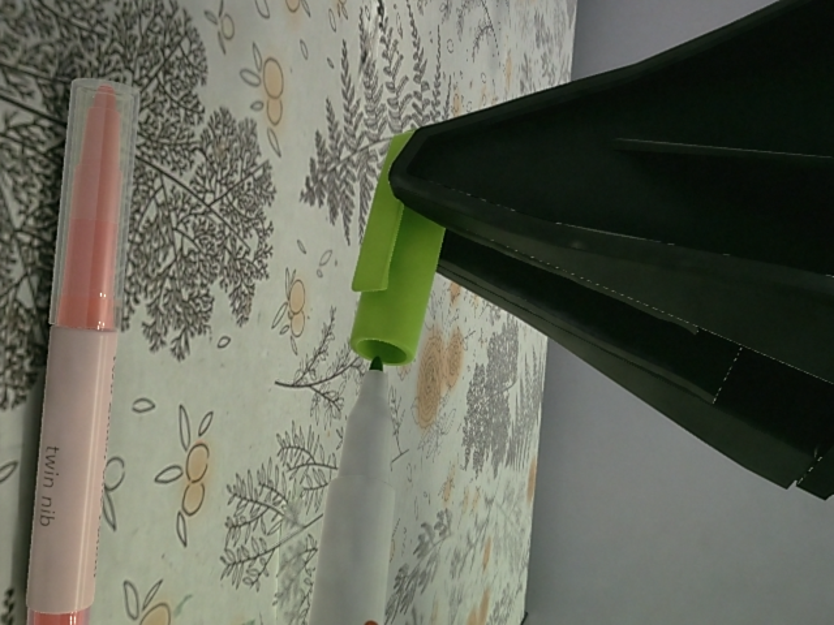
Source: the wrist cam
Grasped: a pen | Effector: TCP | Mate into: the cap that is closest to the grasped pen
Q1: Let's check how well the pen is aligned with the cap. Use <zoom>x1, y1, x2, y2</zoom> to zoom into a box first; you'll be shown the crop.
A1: <zoom>240, 290, 500, 550</zoom>
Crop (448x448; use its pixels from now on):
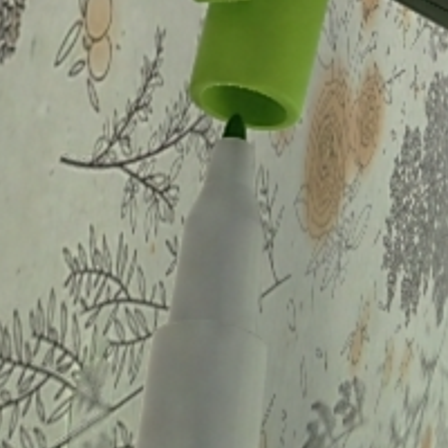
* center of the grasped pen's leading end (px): (237, 113)
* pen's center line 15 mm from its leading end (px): (220, 255)
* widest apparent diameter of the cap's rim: 88 px
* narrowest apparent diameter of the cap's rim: 33 px
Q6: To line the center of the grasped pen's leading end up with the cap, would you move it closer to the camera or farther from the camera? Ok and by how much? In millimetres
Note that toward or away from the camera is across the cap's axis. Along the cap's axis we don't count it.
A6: 1.5 mm closer
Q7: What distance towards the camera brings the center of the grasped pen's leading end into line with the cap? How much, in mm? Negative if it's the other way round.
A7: 1.5
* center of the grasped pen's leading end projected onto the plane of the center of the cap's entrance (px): (238, 110)
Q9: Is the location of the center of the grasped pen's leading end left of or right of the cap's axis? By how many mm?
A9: 0.4 mm left
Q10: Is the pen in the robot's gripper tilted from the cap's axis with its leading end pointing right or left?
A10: left
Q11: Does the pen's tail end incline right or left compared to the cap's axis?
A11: right
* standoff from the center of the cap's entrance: 0.4 mm
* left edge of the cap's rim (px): (200, 94)
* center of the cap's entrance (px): (243, 105)
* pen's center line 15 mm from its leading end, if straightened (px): (200, 262)
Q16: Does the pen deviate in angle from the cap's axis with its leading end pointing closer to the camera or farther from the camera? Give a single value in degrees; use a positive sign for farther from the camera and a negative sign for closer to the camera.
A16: 10
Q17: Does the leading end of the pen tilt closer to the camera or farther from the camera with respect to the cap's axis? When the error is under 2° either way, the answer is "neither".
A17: farther
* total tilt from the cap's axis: 12°
